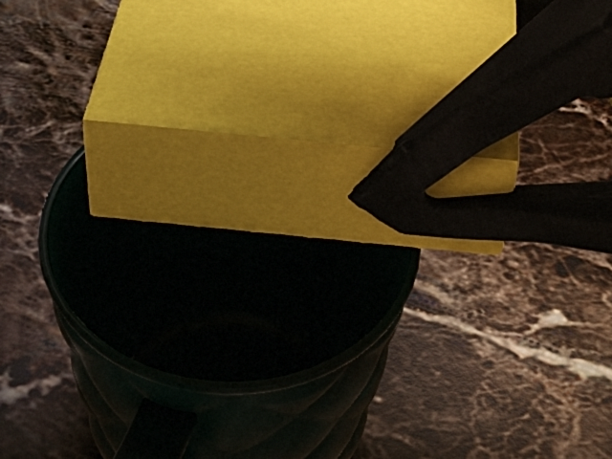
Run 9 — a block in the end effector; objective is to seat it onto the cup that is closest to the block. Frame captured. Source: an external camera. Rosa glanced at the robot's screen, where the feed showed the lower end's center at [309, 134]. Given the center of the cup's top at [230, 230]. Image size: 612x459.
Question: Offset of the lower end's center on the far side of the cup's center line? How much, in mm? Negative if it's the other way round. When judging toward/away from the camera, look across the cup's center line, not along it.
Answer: 10
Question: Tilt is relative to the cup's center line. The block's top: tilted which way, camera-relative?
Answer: Away from the camera.
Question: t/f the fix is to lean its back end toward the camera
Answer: true
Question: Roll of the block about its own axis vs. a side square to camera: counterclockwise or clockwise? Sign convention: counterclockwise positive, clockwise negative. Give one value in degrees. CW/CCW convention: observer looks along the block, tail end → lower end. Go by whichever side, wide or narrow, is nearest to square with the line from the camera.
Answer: -3
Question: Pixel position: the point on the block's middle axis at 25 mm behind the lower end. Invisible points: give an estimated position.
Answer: [314, 44]
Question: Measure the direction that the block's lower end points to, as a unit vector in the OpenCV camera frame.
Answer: [-0.04, 0.73, 0.69]
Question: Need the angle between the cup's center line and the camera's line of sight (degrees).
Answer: 39 deg
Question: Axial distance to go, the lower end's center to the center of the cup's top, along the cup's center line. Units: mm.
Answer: 23 mm
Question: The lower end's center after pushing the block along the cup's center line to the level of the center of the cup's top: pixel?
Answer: [304, 199]
